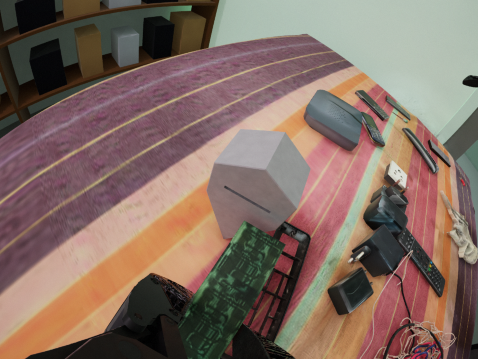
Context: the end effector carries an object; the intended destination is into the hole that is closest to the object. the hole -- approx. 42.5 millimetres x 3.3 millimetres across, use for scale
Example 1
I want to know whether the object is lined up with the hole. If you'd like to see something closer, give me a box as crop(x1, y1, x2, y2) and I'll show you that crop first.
crop(90, 79, 370, 359)
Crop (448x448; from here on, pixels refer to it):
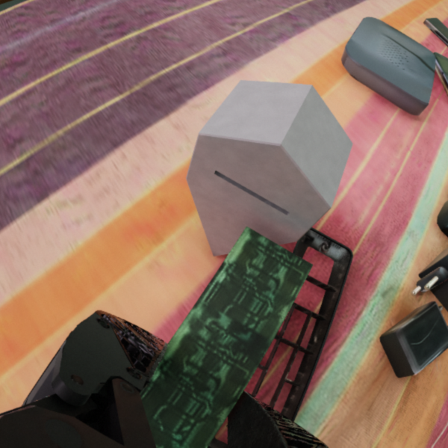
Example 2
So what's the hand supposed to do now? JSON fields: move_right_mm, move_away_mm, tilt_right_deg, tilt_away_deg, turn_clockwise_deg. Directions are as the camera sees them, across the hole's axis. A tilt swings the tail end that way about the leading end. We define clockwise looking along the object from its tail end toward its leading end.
{"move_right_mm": -24.8, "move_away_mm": -17.5, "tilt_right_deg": 4, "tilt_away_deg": -3, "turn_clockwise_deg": 6}
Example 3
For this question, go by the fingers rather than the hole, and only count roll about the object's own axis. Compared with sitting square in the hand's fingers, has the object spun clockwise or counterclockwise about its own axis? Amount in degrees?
counterclockwise, 9°
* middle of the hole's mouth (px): (251, 193)
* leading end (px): (279, 245)
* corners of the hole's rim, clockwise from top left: (215, 170), (289, 212), (287, 215), (214, 173)
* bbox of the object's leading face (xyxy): [246, 225, 313, 265]
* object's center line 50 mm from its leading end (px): (231, 327)
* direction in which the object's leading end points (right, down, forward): [0.50, -0.67, 0.56]
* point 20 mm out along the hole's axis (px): (234, 223)
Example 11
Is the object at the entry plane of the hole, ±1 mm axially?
no
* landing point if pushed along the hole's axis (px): (286, 230)
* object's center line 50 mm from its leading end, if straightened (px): (239, 330)
